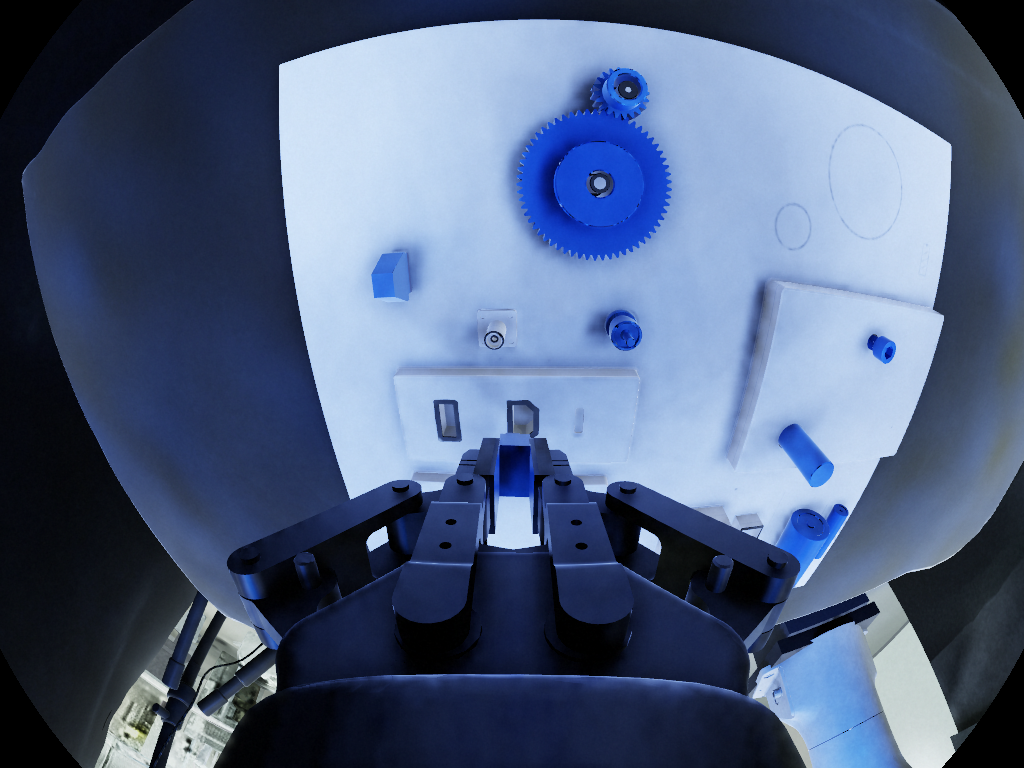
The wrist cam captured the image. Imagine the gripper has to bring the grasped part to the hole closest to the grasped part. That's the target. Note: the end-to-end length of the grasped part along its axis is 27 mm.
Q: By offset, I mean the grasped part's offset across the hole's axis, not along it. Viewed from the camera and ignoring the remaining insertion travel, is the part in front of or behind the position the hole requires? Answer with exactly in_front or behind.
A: behind

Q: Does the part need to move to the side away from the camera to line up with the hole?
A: No

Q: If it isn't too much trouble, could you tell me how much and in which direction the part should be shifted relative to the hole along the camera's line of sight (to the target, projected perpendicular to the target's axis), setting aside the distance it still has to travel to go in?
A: 3 mm toward the camera

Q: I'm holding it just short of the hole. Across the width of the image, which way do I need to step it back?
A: To the right.

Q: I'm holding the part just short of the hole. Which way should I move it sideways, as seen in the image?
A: Right.

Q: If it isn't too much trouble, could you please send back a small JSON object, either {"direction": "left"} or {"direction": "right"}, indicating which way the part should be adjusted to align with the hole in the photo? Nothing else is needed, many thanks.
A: {"direction": "right"}

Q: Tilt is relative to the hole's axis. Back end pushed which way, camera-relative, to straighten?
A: Away from the camera.

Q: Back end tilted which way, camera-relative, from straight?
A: Toward the camera.

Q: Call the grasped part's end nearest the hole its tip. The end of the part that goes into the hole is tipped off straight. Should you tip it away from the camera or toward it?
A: toward

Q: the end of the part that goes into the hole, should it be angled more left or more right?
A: right

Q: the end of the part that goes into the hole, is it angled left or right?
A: left

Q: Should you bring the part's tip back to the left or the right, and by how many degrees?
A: The right, 2°
